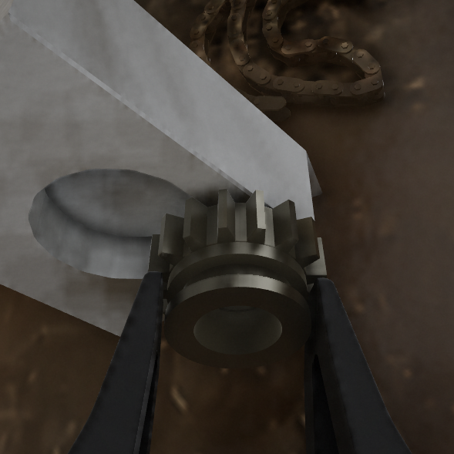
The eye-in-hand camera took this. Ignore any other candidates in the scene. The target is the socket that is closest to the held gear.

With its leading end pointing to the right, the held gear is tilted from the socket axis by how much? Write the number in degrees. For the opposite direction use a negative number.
0

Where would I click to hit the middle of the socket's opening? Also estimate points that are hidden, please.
(121, 229)

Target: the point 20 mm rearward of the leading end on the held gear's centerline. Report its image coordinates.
(238, 322)

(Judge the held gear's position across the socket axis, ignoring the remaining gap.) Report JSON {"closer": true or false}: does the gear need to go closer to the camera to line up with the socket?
{"closer": true}

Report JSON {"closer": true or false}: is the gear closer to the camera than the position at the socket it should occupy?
{"closer": false}

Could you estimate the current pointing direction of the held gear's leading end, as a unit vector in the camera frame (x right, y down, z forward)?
[-0.04, -0.70, 0.71]

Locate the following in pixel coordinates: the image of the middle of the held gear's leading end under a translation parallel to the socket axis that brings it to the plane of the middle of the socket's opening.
(236, 241)

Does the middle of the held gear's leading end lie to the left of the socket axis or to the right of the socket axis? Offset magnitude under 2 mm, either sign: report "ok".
right

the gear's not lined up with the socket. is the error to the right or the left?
to the right

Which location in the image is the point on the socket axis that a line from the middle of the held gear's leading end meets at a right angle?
(120, 237)

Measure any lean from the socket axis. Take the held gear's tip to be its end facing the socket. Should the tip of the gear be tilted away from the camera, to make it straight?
No

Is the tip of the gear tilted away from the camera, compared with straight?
Yes

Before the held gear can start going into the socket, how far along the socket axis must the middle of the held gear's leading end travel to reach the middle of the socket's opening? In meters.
0.0021 m

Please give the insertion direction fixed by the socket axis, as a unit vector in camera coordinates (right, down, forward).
[-0.04, -0.75, 0.66]

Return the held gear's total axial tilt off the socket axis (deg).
4°
